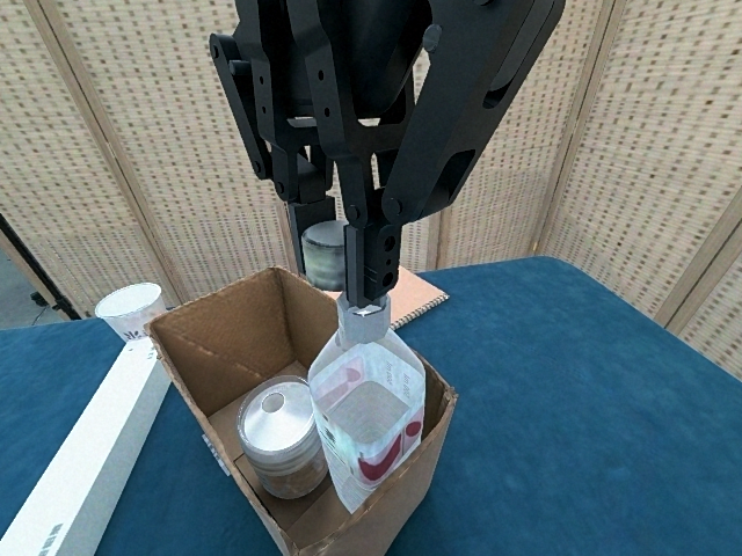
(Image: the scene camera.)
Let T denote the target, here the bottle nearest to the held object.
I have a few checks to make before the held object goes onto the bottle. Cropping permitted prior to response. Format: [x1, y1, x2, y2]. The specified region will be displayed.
[260, 190, 420, 350]
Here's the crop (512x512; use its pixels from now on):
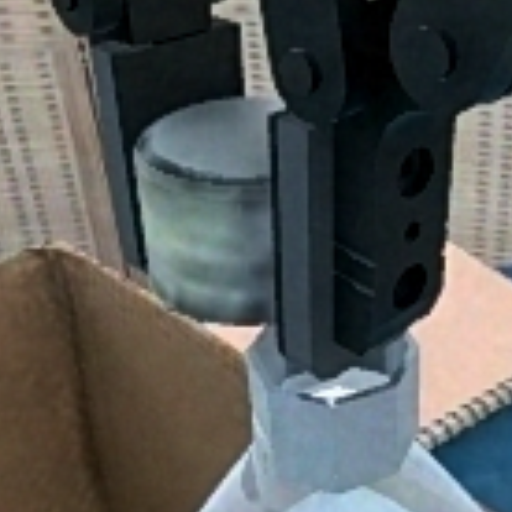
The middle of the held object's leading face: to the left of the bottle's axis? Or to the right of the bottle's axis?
Left
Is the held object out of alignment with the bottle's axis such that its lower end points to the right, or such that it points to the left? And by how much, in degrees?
2.2 degrees left
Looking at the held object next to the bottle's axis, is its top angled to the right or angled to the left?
Right
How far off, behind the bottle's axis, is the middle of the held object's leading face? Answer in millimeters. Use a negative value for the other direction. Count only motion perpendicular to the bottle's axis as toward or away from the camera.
6.2
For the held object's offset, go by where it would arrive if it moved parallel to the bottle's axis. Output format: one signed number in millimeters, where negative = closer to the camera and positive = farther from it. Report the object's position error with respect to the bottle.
6.2
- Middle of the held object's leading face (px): [257, 266]
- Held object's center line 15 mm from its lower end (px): [251, 175]
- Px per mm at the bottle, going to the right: 6.6
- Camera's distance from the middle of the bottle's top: 14.3 cm
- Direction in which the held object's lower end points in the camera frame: [0.00, 0.85, 0.52]
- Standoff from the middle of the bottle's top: 11.8 mm
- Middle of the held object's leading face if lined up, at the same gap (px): [327, 283]
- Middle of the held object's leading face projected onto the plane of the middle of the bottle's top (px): [264, 329]
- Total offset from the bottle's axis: 11.8 mm
